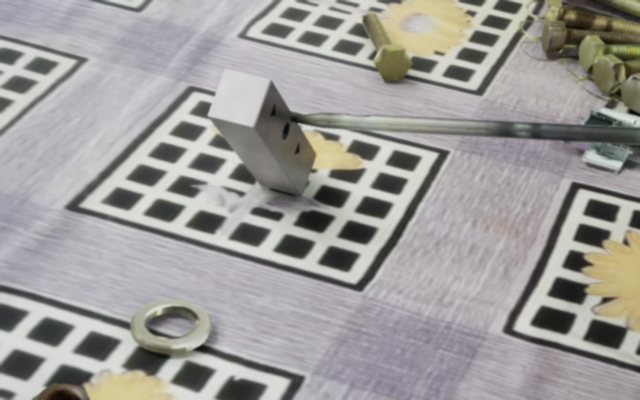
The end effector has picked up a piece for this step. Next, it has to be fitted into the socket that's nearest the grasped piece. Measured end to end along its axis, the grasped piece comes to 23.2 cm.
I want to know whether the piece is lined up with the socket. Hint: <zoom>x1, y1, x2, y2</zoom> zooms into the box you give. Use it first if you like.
<zoom>260, 70, 360, 170</zoom>
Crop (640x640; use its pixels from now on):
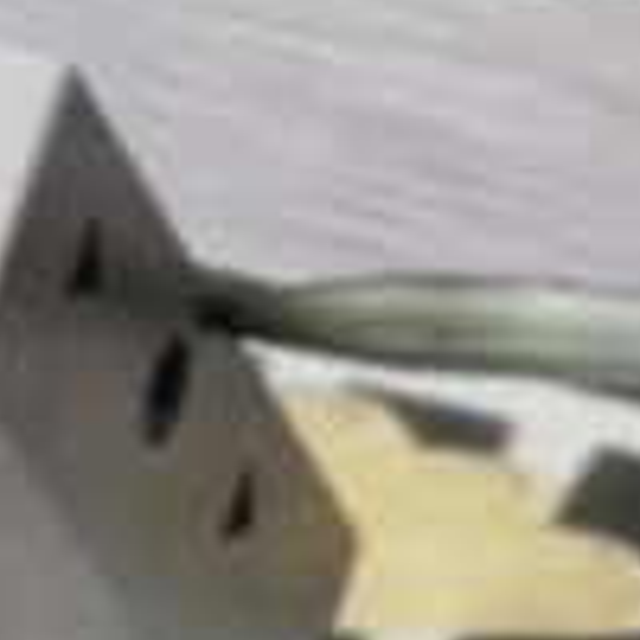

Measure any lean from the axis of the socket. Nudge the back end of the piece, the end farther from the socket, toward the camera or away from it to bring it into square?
Away from it

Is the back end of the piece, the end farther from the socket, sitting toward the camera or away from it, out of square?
Toward the camera

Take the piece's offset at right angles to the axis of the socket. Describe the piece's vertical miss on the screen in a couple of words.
Too far up

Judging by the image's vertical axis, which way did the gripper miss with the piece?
Up

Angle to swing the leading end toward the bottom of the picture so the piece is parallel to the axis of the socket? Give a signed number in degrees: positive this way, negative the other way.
-9

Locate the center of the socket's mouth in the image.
(166, 391)

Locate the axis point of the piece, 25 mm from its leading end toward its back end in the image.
(551, 332)

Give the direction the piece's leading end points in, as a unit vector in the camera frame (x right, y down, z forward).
[-0.87, -0.08, 0.49]

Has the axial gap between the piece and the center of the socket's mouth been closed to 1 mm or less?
Yes

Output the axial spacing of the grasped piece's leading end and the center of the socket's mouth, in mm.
0.7 mm

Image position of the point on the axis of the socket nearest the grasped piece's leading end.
(176, 394)

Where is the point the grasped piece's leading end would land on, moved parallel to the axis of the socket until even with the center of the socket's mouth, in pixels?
(193, 309)

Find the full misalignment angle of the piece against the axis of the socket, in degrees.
15°
